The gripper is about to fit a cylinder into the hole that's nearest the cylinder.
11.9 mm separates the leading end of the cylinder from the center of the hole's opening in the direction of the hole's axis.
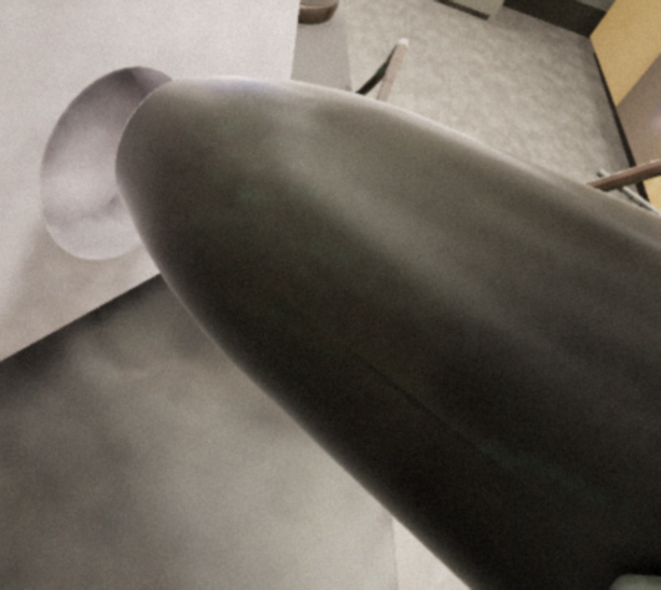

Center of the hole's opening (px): x=124, y=170
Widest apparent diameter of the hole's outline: 203 px
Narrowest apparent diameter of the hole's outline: 144 px
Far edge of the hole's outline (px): x=180, y=199
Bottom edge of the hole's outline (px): x=78, y=258
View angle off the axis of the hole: 45 degrees
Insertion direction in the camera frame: [-0.68, -0.48, 0.55]
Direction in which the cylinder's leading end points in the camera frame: [-0.59, -0.53, 0.61]
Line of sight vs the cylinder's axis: 43 degrees
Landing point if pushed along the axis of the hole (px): x=130, y=127
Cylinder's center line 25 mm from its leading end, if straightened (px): x=289, y=211
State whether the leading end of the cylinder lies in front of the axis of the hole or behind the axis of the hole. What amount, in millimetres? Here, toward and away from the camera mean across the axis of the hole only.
3.7 mm in front
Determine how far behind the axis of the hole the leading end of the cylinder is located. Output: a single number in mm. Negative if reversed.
-3.7
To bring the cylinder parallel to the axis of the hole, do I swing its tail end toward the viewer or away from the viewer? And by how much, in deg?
5 degrees away
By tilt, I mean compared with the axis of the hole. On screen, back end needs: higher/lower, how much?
Higher, 4°
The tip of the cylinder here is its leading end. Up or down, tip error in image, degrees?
Up 4°
